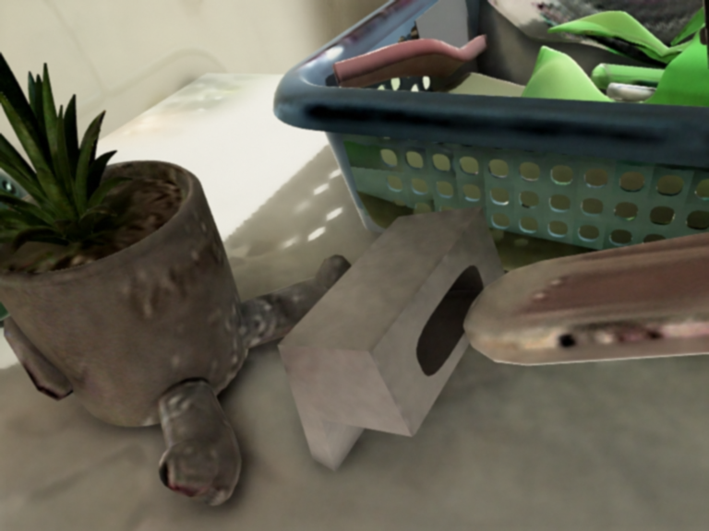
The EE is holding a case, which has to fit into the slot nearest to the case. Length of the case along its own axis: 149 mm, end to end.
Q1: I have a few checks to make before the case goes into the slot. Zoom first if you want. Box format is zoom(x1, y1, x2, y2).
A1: zoom(269, 91, 709, 531)
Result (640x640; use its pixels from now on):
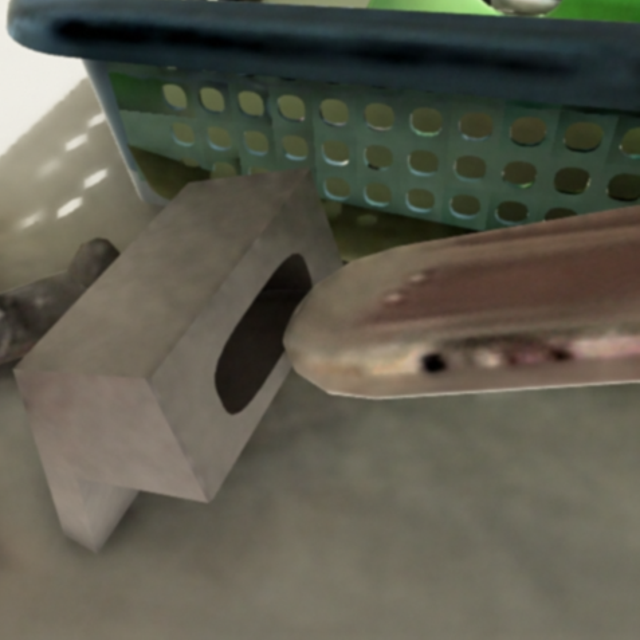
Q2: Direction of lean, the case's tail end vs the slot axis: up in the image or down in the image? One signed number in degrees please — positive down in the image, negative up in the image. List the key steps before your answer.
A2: Leading end at [292, 328]
30 mm back along its center line: [478, 305]
If it were straight, that would be at [475, 331]
The difference has a component of 26.1 px up in the image
At about 6.8 px/mm, that's 26.1 / 6.8 = 3.8 mm
Its tail end leans asin(3.8 / 30) = 7° that way, so its leading end points down in the image
So: -7
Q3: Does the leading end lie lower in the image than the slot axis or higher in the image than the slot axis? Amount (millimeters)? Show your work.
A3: Leading end at [292, 328], slot at [267, 328]
Gap along the axis ≈ 4.7 mm
Pushed straight in, it lands at [268, 328]
Its miss has a component of 0.6 px up in the image
Scale that way ≈ 5.76 px/mm
Offset = 0.6 / 5.76 = 0.1 mm
So: higher, 0.1 mm
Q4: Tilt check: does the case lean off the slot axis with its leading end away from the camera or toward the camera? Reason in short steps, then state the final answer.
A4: If it were straight, the case would be seen about 61° from end-on
It's seen about 66° from end-on
Its tail end leans 66 - 61 = 5° away from the camera, so its leading end points toward the camera
So: toward
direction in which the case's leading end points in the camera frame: [-0.81, 0.17, 0.57]
